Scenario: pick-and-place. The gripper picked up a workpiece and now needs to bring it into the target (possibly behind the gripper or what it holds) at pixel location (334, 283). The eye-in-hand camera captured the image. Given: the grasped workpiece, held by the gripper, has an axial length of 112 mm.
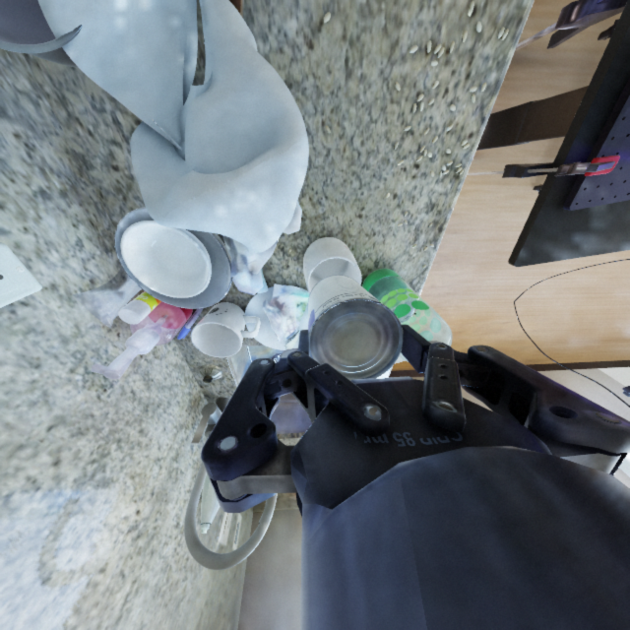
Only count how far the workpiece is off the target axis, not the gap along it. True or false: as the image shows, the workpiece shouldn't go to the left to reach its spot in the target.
True
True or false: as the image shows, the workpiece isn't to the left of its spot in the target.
False
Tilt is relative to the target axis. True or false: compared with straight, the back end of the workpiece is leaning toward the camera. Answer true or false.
true
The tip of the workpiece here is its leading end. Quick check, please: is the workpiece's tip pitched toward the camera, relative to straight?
No
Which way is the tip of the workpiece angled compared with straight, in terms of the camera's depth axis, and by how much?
Away from the camera, 15°
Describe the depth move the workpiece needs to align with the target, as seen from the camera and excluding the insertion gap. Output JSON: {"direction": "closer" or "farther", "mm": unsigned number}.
{"direction": "farther", "mm": 6.2}
